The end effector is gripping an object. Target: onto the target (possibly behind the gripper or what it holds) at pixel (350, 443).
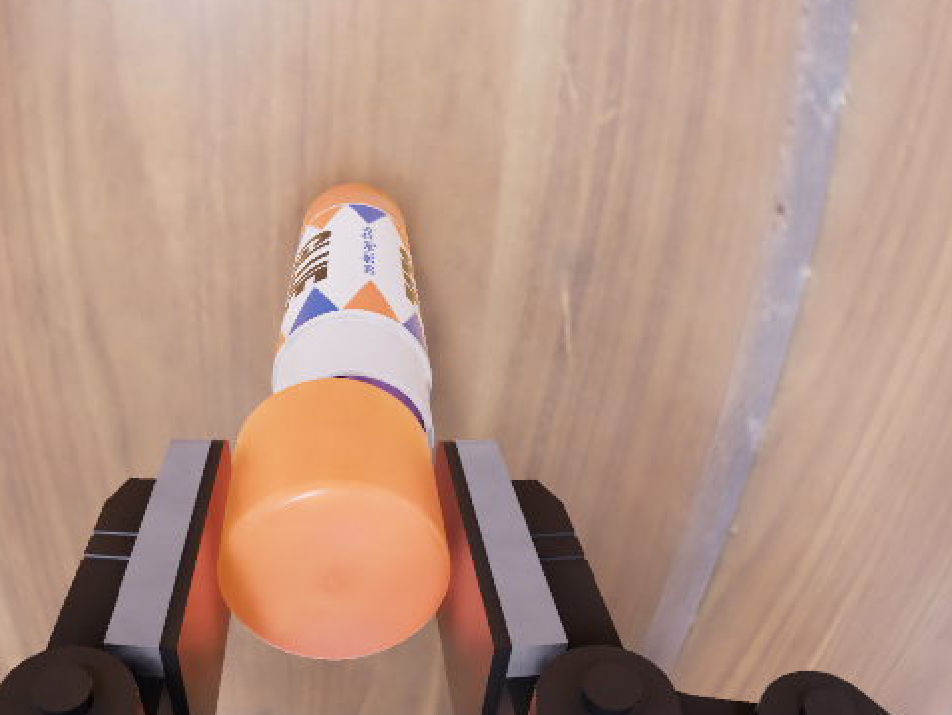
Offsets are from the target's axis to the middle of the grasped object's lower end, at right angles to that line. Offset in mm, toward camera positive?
2.1 mm

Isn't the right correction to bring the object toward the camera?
No

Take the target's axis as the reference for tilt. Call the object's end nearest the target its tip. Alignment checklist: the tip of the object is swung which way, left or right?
left

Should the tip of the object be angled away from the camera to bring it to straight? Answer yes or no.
no

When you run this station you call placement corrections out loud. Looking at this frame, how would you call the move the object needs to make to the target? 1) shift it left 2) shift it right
2

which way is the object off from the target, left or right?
left
